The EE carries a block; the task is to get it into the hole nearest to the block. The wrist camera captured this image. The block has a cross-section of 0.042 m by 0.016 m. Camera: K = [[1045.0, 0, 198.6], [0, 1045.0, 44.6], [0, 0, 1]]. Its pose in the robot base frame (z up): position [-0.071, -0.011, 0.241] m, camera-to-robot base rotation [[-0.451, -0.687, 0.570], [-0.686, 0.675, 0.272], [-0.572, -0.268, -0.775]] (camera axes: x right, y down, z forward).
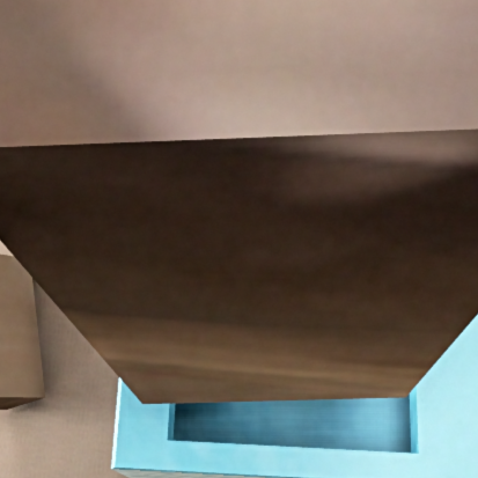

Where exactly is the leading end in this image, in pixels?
[271, 349]
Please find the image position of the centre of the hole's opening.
[292, 395]
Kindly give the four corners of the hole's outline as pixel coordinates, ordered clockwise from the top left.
[173, 340], [415, 351], [418, 453], [167, 440]
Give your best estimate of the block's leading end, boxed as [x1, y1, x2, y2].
[142, 296, 406, 404]
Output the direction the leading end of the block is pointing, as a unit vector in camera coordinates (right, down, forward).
[0.06, 0.44, 0.90]
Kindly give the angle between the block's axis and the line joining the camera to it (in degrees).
10
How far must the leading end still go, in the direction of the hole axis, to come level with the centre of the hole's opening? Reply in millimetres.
Unclear from nearly end-on: roughly 6 to 26 mm. A look from the side would help.
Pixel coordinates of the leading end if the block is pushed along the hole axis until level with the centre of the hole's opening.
[271, 365]
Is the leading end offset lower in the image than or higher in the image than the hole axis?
higher
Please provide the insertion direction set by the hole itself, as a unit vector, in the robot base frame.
[0.18, 0.49, -0.85]
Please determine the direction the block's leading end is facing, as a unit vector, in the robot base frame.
[0.18, 0.50, -0.85]
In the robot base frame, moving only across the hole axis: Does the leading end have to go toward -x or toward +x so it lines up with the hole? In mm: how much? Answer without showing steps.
6.0 mm -x
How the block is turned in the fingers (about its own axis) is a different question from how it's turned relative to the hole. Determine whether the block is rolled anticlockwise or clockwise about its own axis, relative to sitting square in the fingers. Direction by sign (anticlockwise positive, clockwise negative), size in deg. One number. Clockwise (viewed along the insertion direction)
3
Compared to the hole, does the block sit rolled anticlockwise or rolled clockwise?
anticlockwise
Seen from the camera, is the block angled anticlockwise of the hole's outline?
Yes
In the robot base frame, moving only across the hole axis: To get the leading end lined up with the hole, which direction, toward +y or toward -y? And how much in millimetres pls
0.0 mm
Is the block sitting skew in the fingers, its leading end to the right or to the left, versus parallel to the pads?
right
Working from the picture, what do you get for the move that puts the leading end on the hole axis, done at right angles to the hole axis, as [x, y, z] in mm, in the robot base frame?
[-6.0, 0.0, -1.3]
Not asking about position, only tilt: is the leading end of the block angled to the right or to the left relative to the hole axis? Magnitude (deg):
0°
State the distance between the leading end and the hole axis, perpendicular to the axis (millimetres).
6.1
